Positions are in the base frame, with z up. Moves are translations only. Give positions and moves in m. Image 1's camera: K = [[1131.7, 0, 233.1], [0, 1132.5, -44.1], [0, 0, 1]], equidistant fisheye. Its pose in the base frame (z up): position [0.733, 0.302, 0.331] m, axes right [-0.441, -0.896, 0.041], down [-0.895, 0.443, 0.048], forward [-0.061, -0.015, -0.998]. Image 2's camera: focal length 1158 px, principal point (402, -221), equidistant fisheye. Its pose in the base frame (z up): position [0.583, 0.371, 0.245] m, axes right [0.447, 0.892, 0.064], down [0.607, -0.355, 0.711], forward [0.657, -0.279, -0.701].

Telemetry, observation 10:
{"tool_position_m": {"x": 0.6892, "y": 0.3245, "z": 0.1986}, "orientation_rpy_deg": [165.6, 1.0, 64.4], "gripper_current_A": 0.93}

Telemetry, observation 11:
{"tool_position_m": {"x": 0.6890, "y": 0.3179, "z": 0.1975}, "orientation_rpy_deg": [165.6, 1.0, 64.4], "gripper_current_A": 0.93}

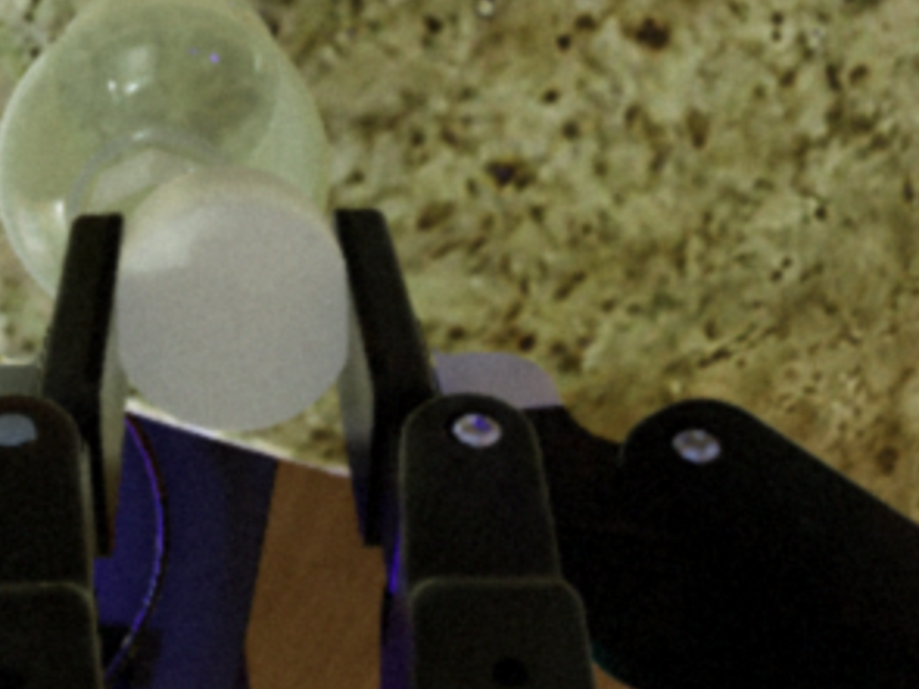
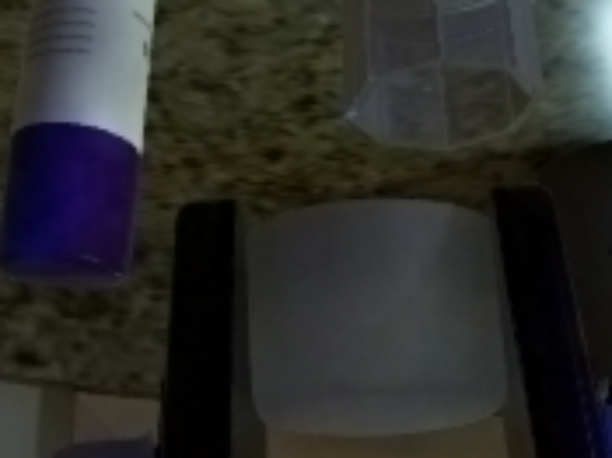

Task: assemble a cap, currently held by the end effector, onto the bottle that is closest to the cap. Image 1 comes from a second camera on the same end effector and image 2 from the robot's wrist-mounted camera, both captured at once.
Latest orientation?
[165.6, 1.0, 64.4]

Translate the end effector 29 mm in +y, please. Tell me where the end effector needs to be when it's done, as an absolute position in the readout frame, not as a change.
{"x": 0.6890, "y": 0.3469, "z": 0.1975}

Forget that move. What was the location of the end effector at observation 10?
{"x": 0.6892, "y": 0.3245, "z": 0.1986}
